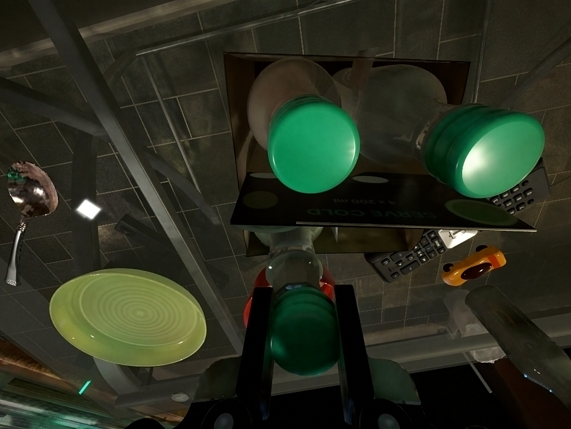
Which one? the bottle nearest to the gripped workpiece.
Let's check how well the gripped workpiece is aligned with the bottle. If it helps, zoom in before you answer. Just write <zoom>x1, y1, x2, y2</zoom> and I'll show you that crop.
<zoom>210, 230, 350, 370</zoom>
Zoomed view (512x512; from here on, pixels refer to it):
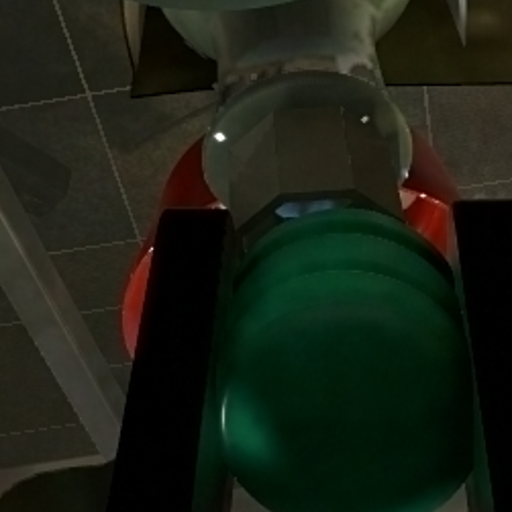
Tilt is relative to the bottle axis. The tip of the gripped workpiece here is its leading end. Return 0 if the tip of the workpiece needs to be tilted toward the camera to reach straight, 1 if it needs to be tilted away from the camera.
0
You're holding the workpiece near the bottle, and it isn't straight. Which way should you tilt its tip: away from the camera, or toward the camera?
toward
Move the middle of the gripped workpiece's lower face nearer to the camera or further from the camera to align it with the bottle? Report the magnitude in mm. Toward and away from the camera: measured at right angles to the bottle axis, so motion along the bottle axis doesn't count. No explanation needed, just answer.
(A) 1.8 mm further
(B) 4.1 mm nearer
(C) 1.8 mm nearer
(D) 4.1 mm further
B
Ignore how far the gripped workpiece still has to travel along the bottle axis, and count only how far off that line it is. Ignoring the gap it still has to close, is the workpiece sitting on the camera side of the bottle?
No
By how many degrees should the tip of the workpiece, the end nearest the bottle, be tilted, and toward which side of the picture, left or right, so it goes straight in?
4.3° to the left
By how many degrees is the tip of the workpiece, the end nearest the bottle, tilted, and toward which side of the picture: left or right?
4.3° to the right
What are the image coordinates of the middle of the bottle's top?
[318, 254]
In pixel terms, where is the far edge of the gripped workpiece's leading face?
[354, 419]
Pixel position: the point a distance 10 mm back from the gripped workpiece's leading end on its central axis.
[346, 377]
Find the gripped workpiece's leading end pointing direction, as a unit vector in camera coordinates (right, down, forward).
[0.07, -0.20, 0.98]
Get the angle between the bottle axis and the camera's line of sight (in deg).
49.8
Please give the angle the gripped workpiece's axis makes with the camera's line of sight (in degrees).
33.9
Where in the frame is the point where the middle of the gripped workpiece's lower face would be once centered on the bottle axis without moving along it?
[323, 293]
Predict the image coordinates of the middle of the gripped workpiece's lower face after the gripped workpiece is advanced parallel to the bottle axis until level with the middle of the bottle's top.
[340, 276]
